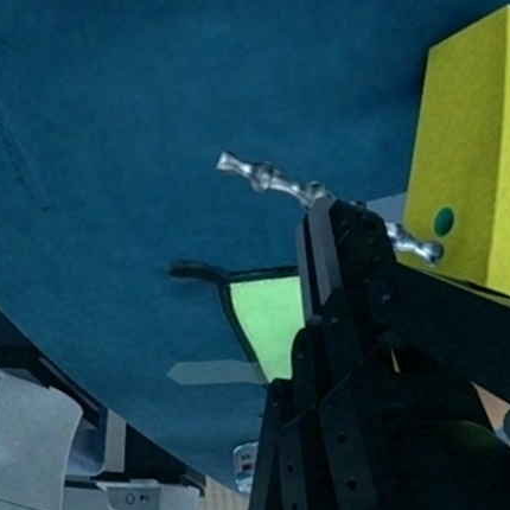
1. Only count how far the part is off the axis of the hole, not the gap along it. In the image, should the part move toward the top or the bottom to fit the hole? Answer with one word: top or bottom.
top
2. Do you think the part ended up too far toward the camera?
Yes
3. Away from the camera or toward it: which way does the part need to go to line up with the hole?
away
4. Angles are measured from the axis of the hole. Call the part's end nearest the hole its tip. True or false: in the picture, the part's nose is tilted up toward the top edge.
False
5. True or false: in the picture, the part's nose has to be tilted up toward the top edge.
True
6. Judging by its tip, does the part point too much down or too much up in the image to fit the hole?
down
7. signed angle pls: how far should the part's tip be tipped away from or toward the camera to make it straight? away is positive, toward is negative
+5°
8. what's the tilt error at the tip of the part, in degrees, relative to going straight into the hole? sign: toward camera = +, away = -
+5°
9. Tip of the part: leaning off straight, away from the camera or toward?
Toward
